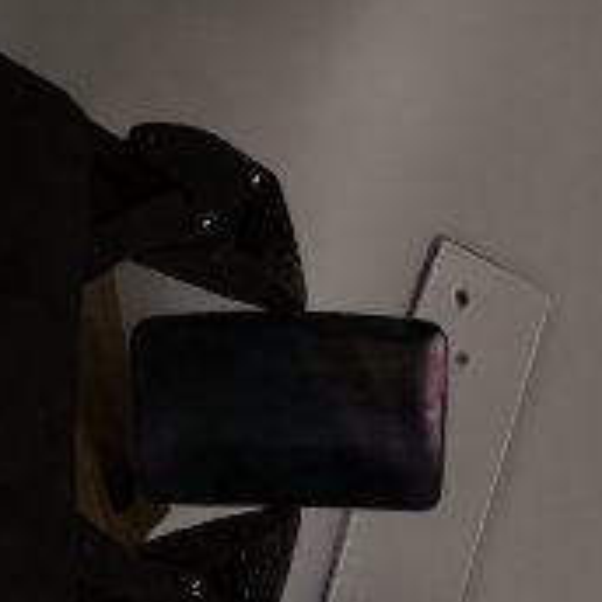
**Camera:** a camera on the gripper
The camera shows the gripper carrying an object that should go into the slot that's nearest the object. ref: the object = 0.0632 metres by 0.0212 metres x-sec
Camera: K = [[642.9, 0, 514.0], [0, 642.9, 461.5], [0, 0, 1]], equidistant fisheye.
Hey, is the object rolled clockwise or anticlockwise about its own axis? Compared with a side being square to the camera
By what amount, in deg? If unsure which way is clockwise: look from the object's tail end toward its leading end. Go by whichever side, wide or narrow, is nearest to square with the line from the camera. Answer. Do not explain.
10 degrees anticlockwise

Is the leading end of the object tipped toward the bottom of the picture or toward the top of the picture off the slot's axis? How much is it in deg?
14 degrees up

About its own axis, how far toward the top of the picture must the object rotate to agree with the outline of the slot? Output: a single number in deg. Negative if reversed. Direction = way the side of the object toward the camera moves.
0

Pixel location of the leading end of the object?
(135, 407)

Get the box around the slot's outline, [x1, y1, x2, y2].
[68, 316, 136, 512]

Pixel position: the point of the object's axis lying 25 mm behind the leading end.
(203, 408)

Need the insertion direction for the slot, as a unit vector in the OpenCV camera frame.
[-0.97, 0.21, -0.15]

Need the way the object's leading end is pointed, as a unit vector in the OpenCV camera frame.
[-0.99, -0.03, -0.17]

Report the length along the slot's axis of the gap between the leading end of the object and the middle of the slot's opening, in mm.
13.3

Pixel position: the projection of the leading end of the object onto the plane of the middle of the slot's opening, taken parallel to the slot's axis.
(102, 416)

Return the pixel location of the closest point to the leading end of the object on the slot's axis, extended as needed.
(134, 405)
